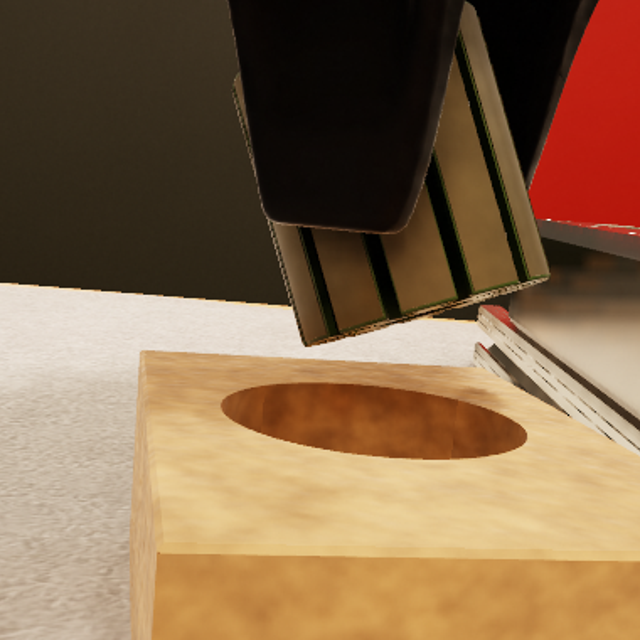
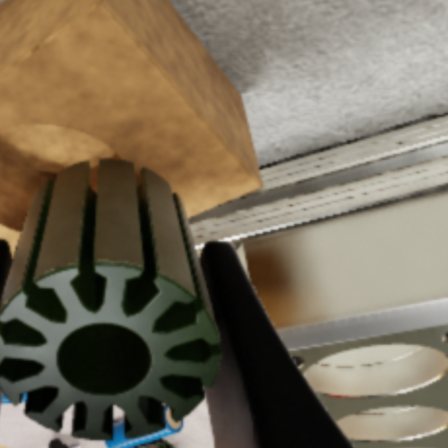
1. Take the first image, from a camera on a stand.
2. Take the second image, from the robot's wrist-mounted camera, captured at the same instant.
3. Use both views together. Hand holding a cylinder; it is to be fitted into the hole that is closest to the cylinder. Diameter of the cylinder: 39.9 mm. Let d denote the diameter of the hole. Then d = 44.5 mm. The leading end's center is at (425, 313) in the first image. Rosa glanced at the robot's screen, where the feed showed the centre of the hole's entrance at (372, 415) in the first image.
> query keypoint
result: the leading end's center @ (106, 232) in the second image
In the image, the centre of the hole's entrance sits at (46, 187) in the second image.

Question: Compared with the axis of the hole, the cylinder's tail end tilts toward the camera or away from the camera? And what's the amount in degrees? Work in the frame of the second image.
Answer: Toward, 23 degrees
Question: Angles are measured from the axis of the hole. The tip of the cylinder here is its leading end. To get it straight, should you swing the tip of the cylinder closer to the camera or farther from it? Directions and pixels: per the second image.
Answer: closer
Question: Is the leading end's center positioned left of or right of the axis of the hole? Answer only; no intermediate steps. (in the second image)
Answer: Right
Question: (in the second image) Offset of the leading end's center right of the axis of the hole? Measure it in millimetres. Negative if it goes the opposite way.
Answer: 16
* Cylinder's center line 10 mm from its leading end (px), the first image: (408, 252)
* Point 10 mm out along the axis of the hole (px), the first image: (379, 348)
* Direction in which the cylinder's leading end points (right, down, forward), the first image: [0.27, 0.96, -0.01]
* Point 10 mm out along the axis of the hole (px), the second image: (43, 217)
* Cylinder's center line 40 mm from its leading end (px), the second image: (104, 350)
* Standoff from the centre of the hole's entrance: 14 mm
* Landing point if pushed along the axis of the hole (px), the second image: (107, 189)
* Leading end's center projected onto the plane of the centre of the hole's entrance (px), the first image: (415, 399)
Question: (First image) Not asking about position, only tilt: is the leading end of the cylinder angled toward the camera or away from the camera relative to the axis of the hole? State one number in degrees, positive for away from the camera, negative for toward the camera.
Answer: -9
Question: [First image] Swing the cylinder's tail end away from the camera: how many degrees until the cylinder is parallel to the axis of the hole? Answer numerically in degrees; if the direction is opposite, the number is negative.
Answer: -9
